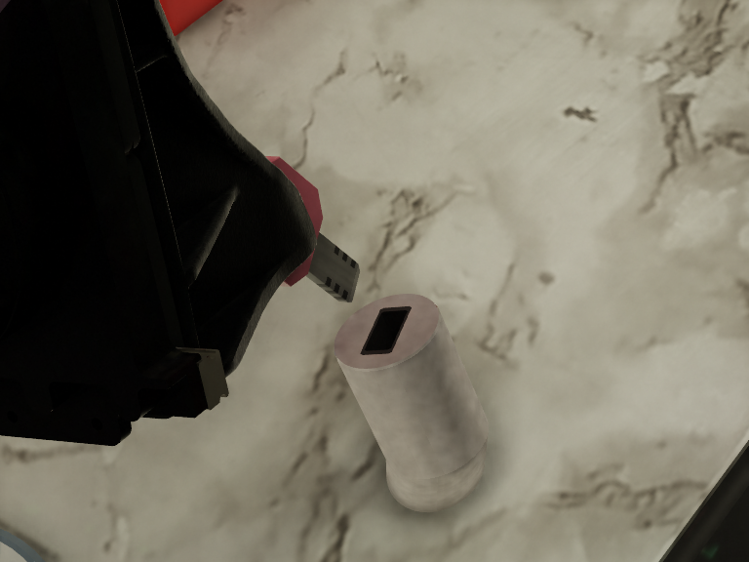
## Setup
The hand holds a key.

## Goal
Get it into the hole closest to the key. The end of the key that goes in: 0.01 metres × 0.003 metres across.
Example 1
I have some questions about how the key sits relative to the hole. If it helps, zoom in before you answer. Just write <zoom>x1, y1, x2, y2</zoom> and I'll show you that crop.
<zoom>240, 140, 480, 380</zoom>
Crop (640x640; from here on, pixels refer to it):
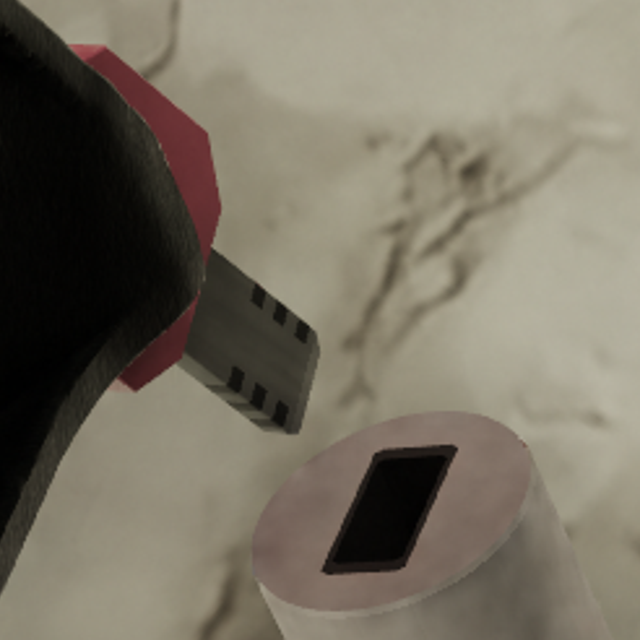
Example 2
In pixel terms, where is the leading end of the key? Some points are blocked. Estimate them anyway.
(305, 392)
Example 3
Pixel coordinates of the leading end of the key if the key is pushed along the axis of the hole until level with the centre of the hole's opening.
(360, 510)
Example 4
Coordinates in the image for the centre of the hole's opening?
(389, 509)
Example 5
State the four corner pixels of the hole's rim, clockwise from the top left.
(378, 459), (448, 454), (401, 560), (330, 564)
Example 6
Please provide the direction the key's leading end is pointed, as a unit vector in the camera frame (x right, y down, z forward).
[0.47, 0.38, 0.80]
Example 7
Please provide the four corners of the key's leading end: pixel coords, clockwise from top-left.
(307, 345), (327, 346), (303, 440), (283, 439)
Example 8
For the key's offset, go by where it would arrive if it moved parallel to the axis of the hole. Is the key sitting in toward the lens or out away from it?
out
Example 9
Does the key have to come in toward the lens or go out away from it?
in
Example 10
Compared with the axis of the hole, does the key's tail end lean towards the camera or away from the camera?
towards
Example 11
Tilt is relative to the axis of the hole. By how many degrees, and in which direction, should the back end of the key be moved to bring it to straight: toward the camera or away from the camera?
22.0°, away from the camera
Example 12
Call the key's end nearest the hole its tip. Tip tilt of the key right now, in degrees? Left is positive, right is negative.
-15.7°
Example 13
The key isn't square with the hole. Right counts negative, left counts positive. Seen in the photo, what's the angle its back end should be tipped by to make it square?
-15.7°
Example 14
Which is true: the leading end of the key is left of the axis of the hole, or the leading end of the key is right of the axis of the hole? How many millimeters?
2.5 mm left
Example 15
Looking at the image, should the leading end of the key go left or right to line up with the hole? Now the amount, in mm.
2.5 mm right
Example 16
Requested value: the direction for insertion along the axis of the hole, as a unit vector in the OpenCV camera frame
[0.35, 0.75, 0.56]
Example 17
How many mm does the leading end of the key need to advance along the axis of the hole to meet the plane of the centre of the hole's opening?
14.2 mm
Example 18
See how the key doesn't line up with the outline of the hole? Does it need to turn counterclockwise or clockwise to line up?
counterclockwise
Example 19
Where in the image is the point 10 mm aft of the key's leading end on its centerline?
(251, 350)
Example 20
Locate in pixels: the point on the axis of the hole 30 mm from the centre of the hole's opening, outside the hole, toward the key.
(271, 255)
